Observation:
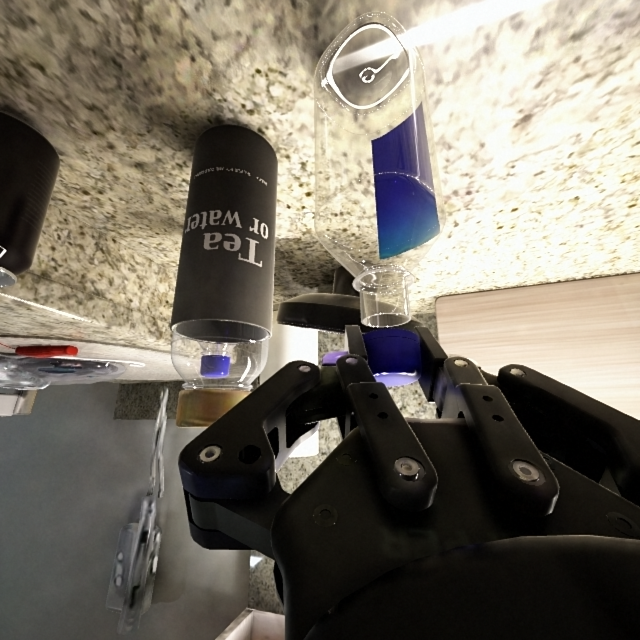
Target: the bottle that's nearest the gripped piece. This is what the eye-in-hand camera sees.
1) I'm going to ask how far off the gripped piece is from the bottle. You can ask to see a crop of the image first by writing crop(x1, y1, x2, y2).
crop(320, 270, 450, 400)
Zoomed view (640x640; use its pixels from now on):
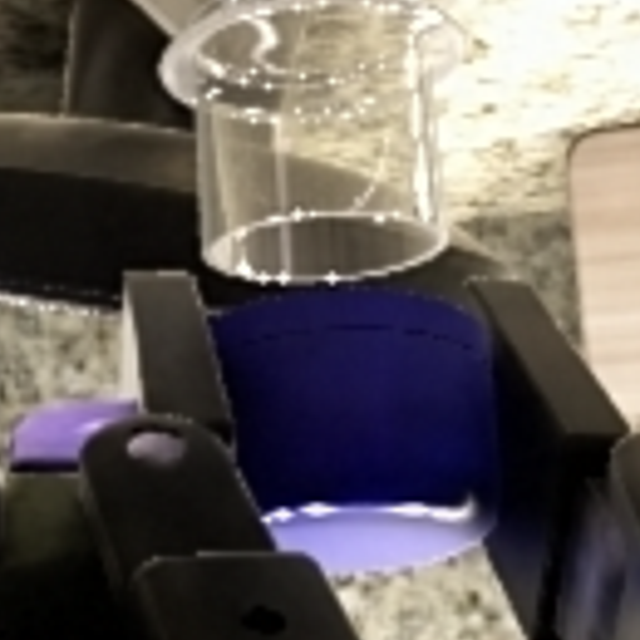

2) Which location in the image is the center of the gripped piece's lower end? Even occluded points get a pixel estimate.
[333, 348]

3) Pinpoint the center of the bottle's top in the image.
[324, 248]

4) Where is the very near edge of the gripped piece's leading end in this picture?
[329, 287]

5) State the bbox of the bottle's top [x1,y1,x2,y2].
[202, 209, 451, 281]

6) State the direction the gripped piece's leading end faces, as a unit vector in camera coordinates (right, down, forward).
[0.02, -0.90, 0.44]

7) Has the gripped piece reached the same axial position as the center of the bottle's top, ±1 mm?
no

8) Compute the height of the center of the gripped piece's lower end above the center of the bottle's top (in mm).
11

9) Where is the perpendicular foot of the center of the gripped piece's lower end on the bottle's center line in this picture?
[331, 352]

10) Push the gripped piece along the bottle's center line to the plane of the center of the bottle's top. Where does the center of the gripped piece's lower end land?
[326, 243]

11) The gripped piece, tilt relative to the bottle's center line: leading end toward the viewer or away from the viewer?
away

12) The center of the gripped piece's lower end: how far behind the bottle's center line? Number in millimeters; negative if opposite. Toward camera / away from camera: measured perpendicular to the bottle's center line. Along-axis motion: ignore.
-2

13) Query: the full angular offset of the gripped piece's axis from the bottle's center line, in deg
9
